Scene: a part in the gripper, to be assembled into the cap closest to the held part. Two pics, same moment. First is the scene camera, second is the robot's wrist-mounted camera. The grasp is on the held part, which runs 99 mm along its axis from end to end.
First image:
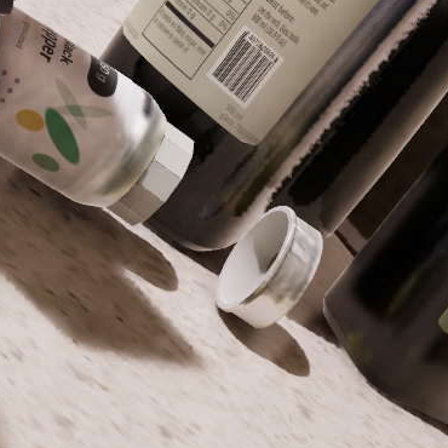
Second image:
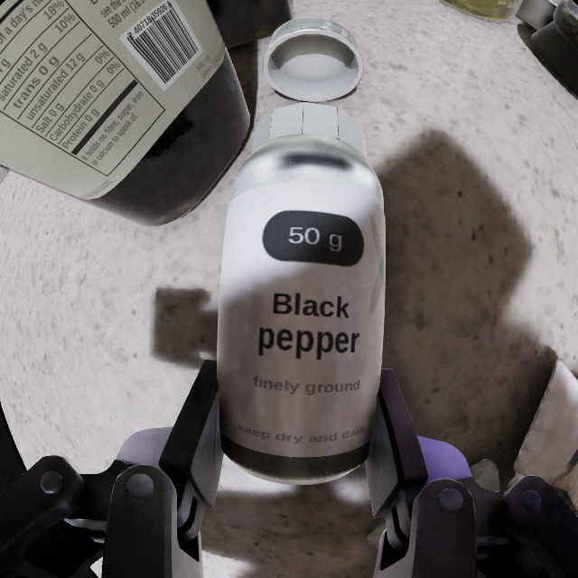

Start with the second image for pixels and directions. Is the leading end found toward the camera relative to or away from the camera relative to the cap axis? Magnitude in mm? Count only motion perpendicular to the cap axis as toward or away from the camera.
toward, 2.2 mm

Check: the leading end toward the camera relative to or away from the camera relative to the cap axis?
toward

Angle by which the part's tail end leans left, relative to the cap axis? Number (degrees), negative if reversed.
1
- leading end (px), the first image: [159, 181]
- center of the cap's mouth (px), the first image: [254, 257]
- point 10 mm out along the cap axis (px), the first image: [232, 241]
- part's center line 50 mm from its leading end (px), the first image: [44, 98]
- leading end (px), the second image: [309, 141]
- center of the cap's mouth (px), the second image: [313, 68]
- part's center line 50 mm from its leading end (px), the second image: [303, 291]
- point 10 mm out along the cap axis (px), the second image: [313, 82]
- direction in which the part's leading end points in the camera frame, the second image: [0.06, -0.99, 0.14]
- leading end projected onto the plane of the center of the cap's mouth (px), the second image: [308, 65]
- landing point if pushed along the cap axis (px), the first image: [257, 250]
